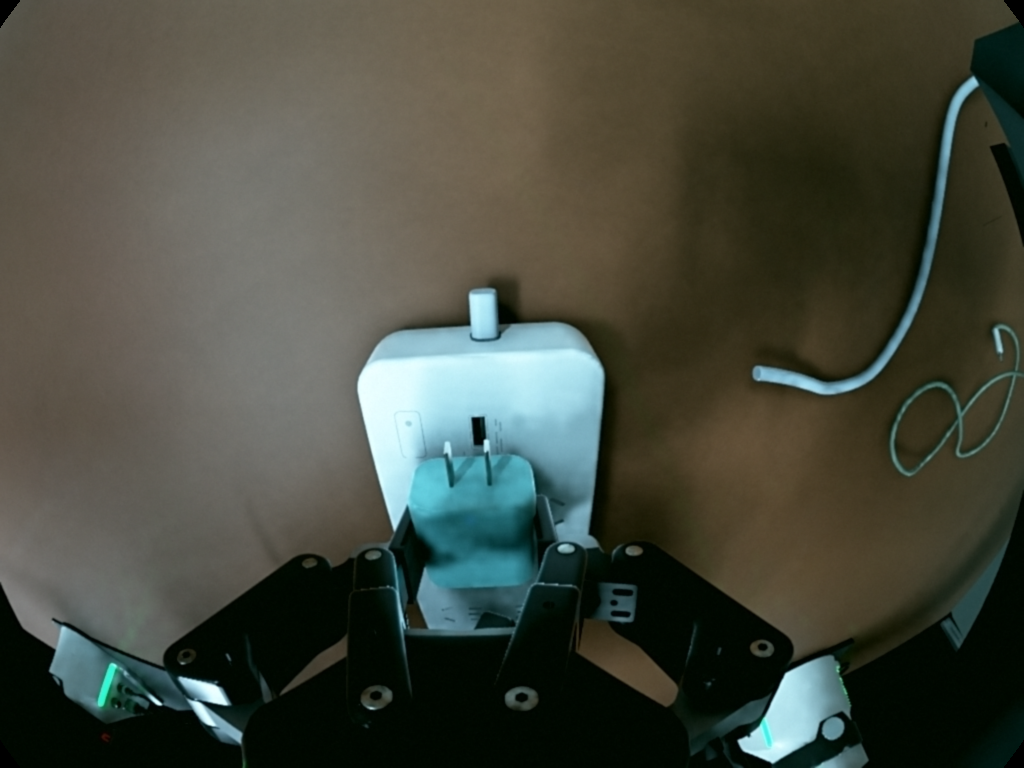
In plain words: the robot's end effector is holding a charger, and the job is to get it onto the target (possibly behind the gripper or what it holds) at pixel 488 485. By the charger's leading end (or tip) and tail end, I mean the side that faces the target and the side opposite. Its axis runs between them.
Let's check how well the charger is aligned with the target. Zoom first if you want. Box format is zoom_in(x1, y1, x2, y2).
zoom_in(250, 248, 770, 768)
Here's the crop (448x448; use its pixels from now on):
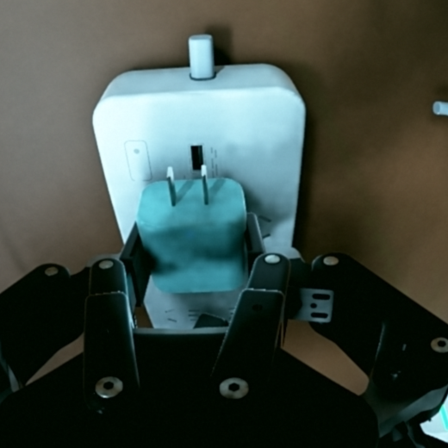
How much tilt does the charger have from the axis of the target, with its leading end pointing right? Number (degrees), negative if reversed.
0
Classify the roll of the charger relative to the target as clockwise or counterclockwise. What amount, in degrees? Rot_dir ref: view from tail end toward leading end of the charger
0 deg
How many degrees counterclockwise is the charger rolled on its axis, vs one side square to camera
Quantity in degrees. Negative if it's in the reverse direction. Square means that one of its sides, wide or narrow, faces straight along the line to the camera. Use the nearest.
6
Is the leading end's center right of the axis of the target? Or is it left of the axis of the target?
left
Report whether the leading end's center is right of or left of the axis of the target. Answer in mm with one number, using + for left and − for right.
4.4
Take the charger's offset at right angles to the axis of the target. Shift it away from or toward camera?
Toward
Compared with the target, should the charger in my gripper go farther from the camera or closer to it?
It should go closer to the camera.
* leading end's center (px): x=195, y=214
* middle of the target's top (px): x=205, y=204
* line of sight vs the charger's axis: 43 deg
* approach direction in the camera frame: [-0.06, -0.47, 0.88]
